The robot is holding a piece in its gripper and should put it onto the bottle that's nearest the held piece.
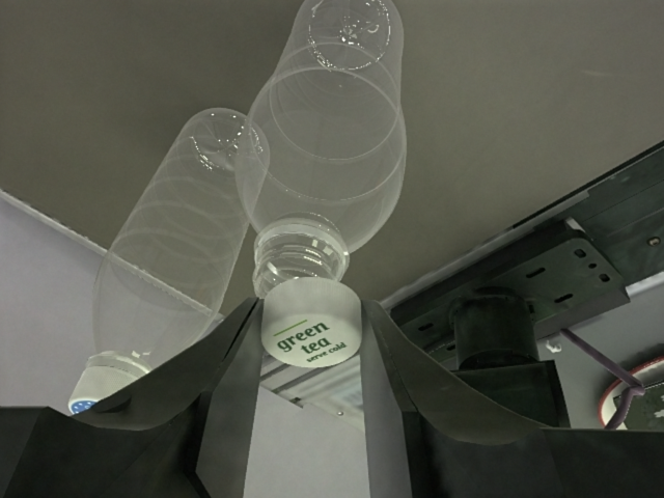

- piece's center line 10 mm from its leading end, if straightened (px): (307, 335)
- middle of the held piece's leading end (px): (312, 308)
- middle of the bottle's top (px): (293, 293)
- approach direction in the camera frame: [0.11, -0.70, 0.70]
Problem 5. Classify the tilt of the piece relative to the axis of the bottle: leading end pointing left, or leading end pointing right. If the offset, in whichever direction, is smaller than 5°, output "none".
left
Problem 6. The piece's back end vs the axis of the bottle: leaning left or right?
right
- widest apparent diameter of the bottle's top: 79 px
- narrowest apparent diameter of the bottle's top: 50 px
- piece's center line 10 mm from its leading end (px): (311, 335)
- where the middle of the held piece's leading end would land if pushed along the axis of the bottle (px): (313, 300)
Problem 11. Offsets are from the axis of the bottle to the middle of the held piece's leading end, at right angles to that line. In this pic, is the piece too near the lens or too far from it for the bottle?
Too far
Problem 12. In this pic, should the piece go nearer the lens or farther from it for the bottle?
Nearer
